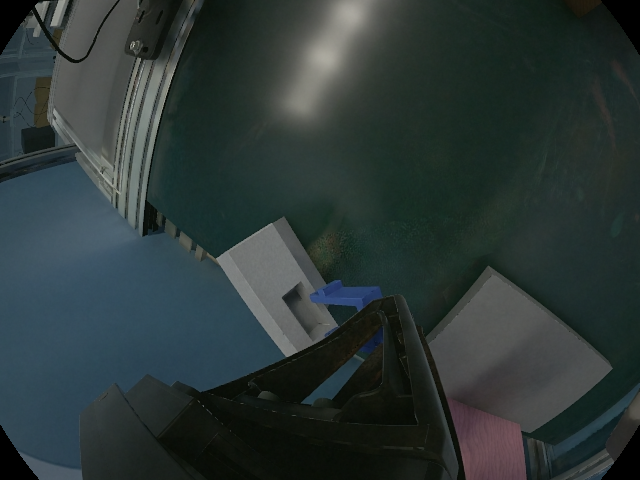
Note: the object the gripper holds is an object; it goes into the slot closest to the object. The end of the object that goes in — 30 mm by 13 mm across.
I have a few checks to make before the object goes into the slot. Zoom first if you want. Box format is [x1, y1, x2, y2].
[250, 240, 400, 390]
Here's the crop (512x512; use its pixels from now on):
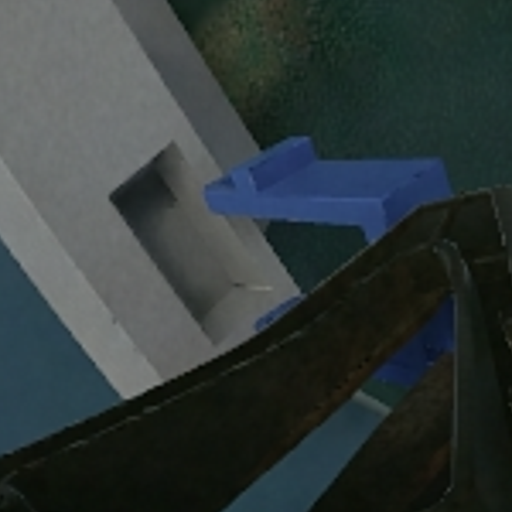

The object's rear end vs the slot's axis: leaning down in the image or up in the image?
Down

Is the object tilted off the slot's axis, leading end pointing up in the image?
Yes

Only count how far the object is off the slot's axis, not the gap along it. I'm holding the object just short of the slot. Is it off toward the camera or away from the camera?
It's off away from the camera.

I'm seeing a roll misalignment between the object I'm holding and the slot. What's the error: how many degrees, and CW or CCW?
13° CW

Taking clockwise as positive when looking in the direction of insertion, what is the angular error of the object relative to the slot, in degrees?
13°

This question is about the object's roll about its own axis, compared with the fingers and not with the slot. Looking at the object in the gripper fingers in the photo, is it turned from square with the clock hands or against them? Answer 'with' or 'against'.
with

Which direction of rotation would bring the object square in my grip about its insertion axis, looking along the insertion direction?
Counterclockwise

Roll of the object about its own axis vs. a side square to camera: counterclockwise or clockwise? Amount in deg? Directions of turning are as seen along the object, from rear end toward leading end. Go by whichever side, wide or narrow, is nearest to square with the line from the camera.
34° counterclockwise

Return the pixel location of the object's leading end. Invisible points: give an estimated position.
(252, 254)

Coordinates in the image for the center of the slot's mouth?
(194, 246)

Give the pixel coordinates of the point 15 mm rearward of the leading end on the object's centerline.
(308, 262)

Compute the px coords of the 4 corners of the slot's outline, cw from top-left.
(106, 196), (173, 140), (272, 288), (215, 348)

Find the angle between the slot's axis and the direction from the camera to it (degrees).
32

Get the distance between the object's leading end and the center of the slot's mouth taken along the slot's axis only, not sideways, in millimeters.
2

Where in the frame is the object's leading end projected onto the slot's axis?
(199, 246)

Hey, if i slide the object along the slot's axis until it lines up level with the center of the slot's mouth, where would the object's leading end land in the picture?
(247, 253)
